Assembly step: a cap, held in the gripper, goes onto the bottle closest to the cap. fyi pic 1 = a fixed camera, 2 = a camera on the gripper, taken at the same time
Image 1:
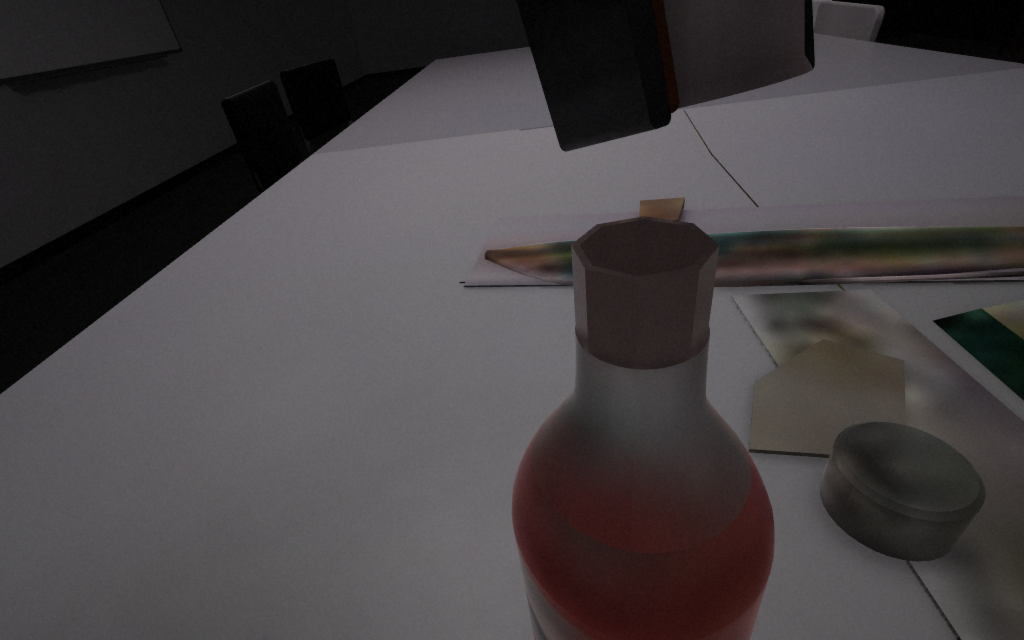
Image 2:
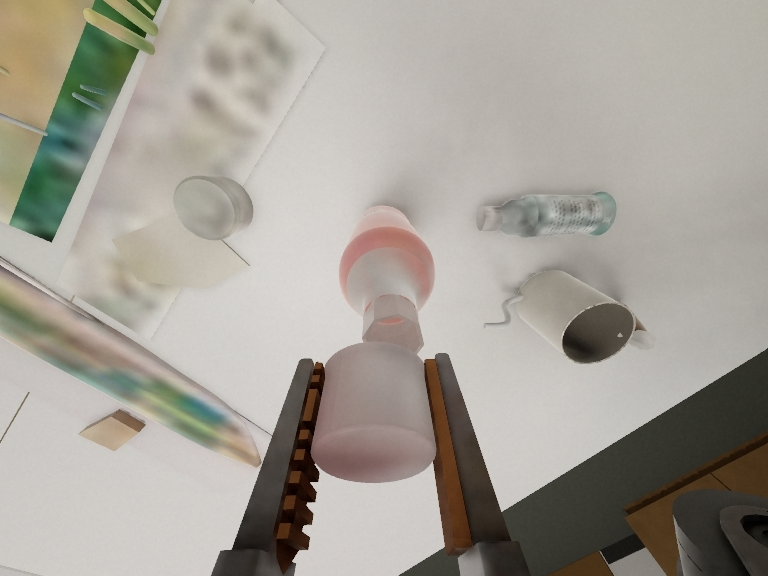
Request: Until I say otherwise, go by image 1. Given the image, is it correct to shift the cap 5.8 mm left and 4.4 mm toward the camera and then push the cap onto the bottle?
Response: Not yet. Swing the cap's tail end 9° right and 8° toward the camera, pivoting on its leading end. Then make that move, and slide it straight on.
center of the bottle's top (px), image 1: [642, 244]
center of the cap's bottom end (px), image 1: [688, 97]
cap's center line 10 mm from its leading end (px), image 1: [682, 21]
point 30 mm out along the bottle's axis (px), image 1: [649, 46]
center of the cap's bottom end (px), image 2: [375, 377]
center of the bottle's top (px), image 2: [393, 341]
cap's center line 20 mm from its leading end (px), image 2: [374, 448]
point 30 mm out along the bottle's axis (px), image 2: [399, 402]
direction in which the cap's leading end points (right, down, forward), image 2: [-0.01, -0.57, 0.82]
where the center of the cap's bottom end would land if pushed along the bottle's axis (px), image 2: [375, 337]
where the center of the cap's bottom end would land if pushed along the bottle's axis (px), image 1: [678, 234]
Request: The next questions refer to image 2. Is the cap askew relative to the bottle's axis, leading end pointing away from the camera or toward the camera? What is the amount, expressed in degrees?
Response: toward, 12°
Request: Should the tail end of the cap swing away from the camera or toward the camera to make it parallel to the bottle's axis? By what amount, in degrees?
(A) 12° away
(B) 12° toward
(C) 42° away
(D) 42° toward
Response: B
